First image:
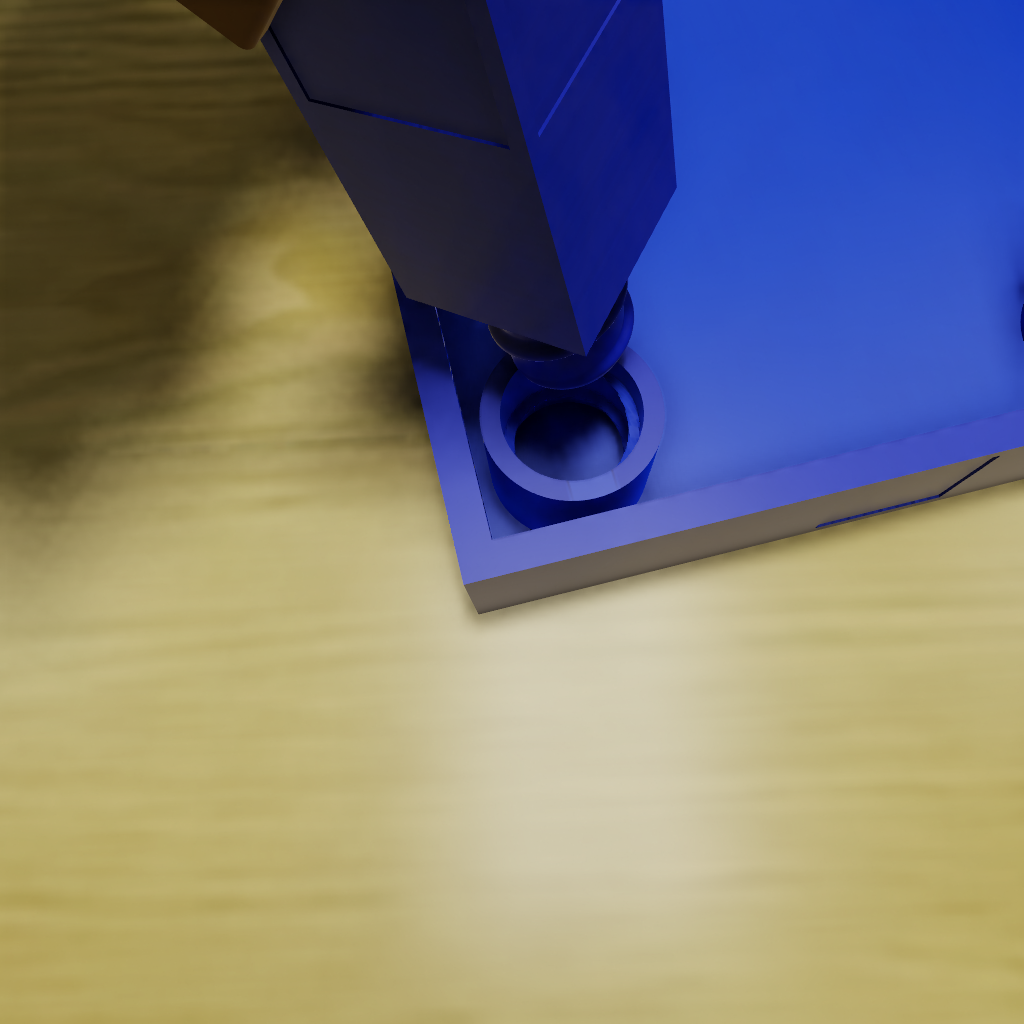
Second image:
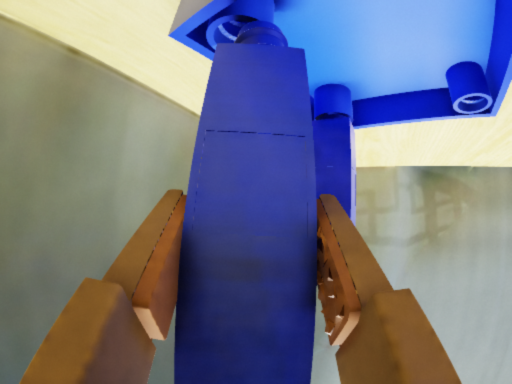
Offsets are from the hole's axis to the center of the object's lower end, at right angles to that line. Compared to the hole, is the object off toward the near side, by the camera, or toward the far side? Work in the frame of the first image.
Toward the far side, 11.4 mm.

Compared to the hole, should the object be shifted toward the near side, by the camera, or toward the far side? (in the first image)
Toward the near side, 11.4 mm.

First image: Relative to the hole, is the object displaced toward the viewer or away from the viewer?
Away from the viewer

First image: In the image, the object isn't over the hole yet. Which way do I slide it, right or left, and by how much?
Right, 1.0 mm

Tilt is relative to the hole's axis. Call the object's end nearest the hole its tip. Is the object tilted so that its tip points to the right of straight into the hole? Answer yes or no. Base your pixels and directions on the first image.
yes

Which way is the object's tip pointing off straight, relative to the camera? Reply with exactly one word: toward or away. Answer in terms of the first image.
toward
